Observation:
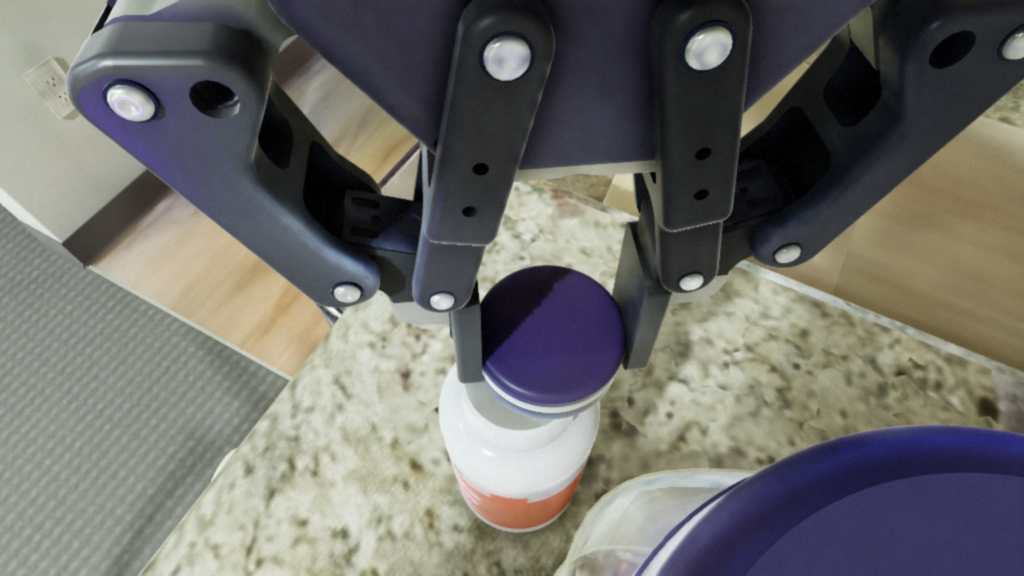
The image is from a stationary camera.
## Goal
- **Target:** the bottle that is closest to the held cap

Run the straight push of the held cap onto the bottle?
No. Shift the held cap 7 mm left and 7 mm to the near side. Then push it straight on.
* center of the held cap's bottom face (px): (546, 350)
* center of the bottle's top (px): (519, 376)
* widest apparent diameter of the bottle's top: 122 px
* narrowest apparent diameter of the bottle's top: 113 px
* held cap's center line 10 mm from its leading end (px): (549, 335)
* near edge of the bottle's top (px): (515, 436)
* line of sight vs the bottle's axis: 23 degrees
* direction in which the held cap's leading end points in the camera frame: [-0.02, 0.51, 0.86]

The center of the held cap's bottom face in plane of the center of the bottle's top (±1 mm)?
no
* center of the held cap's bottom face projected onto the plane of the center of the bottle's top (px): (546, 355)
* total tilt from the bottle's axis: 2 degrees
